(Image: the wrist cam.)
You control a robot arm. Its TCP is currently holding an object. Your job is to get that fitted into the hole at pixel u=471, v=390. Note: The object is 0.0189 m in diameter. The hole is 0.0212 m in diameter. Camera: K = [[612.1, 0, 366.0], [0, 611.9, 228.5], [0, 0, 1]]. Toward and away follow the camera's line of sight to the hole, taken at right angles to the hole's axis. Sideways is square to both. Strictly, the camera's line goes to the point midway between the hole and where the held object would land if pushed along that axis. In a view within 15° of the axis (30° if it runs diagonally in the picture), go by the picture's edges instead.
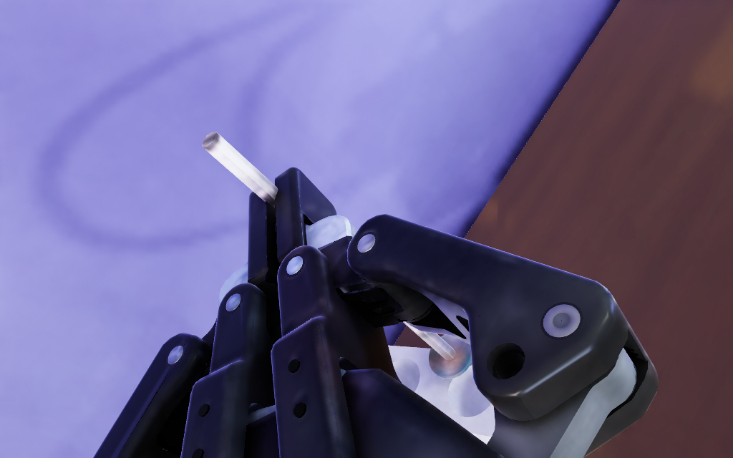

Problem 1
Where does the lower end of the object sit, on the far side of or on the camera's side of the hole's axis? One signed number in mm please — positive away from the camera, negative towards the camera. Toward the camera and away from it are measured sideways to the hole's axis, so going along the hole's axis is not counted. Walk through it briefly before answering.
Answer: Leading end at (451, 356), hole at (471, 390)
Gap along the axis ≈ 7.1 mm
Pushed straight in, it lands at (461, 364)
Its miss has a component of 24.8 px away from the camera
Scale that way ≈ 2.04 px/mm
Offset = 24.8 / 2.04 = 12.2 mm
Final answer: 12.2

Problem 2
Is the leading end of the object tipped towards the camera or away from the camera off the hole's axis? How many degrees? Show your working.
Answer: Leading end at (451, 356)
50 mm back along its center line: (386, 297)
If it were straight, that would be at (377, 290)
The difference has a component of 10.6 px towards the camera
At about 1.87 px/mm, that's 10.6 / 1.87 = 5.7 mm
Its back end leans asin(5.7 / 50) = 7° that way, so its leading end points away from the camera
Final answer: 7° away

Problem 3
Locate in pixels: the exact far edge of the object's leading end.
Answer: (436, 343)

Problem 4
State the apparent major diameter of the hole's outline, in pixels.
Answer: 56

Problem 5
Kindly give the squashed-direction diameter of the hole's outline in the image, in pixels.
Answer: 45

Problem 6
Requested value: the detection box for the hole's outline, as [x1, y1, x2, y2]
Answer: [447, 364, 496, 417]

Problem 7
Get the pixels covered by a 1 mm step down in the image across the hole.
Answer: 2.6
